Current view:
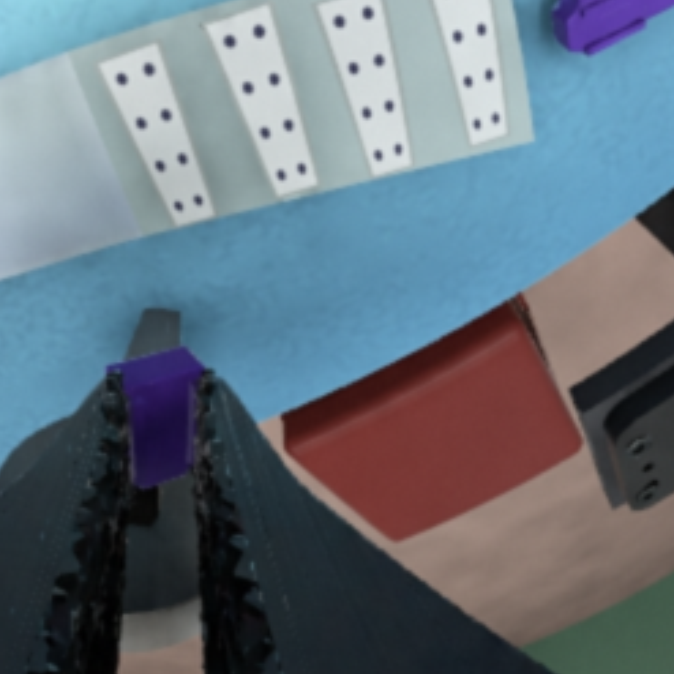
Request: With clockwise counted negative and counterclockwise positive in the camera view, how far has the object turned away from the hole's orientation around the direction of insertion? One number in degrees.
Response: +32.9°
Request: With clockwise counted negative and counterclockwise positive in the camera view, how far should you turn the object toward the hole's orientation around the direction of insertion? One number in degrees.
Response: -32.9°
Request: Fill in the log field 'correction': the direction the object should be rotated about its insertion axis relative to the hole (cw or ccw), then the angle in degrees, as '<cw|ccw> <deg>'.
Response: cw 32.9
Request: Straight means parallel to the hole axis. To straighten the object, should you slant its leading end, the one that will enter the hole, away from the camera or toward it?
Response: away
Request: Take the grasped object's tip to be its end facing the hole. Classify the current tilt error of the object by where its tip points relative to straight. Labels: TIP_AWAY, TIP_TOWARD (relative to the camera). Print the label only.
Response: TIP_TOWARD
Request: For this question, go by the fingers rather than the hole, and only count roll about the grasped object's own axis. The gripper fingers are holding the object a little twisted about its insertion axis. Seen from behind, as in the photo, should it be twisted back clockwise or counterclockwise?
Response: Clockwise
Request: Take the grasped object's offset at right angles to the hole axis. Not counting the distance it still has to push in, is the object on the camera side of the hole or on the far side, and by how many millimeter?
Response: On the camera side, 2.9 mm.
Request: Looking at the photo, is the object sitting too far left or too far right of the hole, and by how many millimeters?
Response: Too far right, 6.4 mm
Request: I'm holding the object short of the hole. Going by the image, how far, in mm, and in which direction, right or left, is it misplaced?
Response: 6.4 mm, right
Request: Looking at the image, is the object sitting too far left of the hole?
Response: No
